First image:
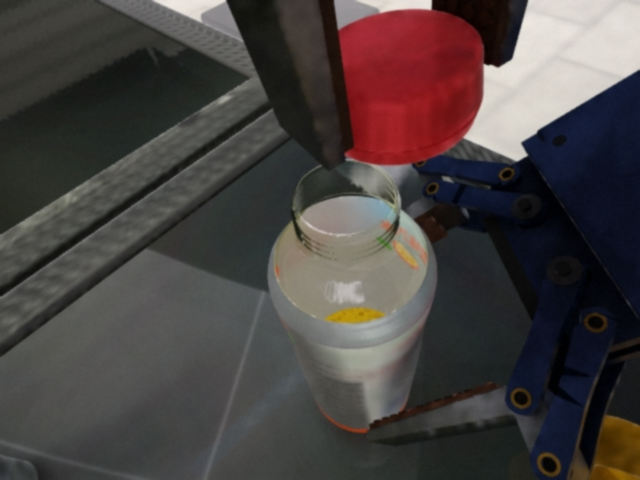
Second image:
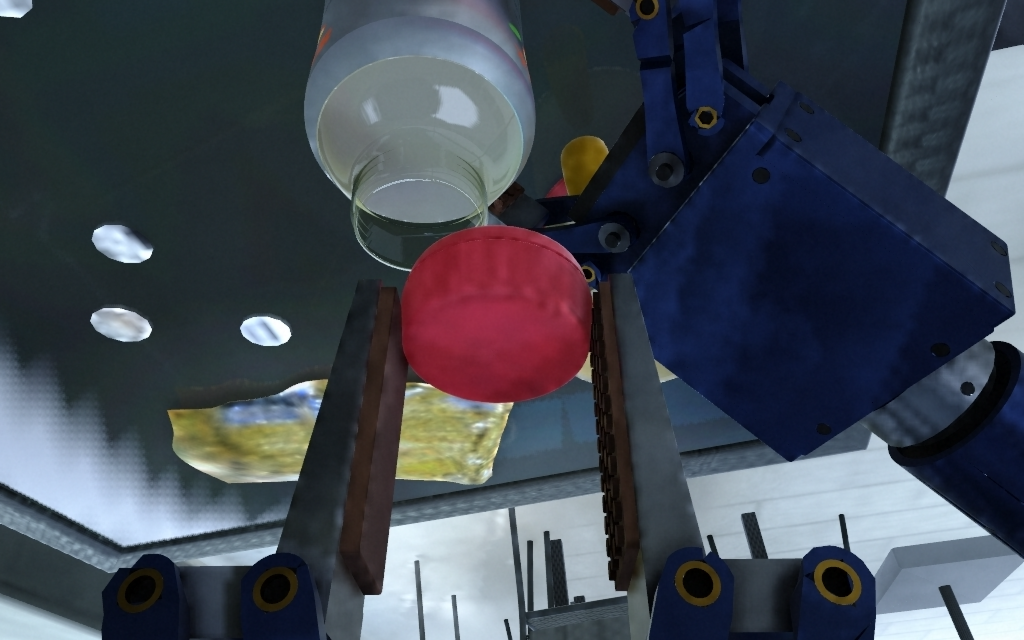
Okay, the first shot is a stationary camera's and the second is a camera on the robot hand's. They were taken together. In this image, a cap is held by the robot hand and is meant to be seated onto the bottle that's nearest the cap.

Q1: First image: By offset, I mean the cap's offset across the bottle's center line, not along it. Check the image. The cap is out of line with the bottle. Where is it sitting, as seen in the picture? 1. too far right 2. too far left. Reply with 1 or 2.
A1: 1
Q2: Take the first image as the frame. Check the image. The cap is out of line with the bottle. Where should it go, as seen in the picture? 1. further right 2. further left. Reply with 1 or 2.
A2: 2
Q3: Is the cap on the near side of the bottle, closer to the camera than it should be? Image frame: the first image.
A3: No
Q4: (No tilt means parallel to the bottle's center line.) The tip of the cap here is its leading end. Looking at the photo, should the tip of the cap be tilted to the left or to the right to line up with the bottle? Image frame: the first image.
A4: To the left.
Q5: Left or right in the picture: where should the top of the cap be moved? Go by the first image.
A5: Right
